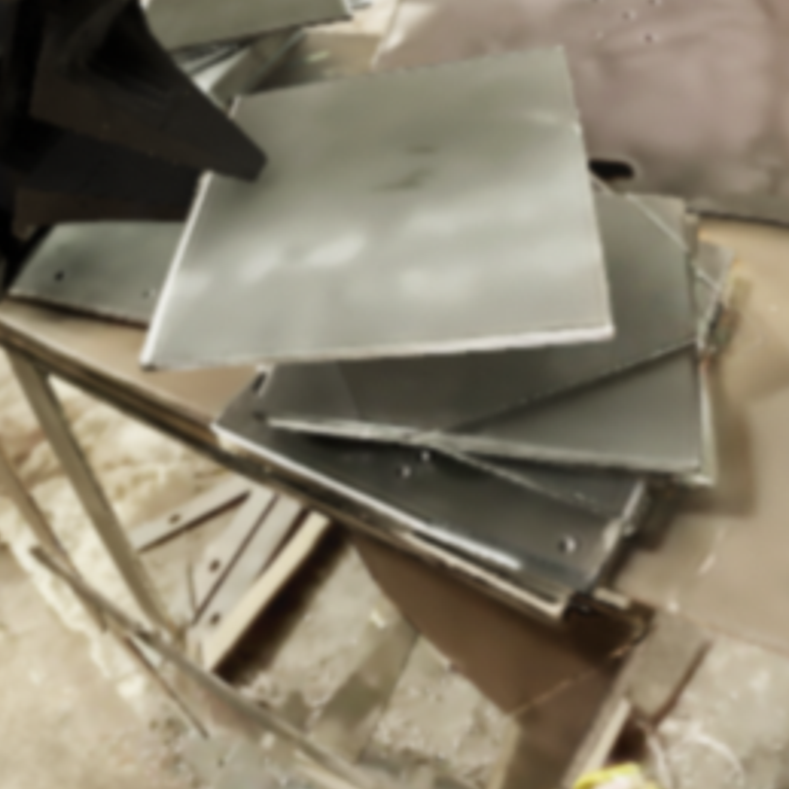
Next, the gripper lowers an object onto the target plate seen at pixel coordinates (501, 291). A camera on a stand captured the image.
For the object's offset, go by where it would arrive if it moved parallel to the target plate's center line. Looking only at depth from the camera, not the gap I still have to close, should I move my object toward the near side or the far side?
Toward the near side.
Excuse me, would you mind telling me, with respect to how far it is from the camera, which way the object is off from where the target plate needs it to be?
Too far from the camera
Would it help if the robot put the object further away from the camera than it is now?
No
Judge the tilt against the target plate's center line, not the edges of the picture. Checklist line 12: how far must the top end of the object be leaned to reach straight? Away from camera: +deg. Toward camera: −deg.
8.3°
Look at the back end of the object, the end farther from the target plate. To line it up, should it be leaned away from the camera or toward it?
Away
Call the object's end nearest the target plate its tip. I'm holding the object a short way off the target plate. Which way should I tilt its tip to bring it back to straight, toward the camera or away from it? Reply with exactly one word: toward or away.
toward
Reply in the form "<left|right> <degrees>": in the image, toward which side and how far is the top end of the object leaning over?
left 6.0
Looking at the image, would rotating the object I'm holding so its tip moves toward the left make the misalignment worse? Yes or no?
No
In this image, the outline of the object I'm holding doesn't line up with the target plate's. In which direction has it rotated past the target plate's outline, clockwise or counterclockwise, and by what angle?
Counterclockwise, 7.9°.
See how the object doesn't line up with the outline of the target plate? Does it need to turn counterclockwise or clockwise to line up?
clockwise
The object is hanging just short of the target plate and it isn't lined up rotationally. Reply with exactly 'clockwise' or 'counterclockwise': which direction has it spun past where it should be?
counterclockwise
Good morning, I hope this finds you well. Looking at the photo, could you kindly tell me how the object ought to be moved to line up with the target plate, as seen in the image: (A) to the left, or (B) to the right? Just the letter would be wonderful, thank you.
B
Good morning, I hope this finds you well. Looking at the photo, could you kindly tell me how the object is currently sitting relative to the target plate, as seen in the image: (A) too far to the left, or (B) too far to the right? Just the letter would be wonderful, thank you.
A
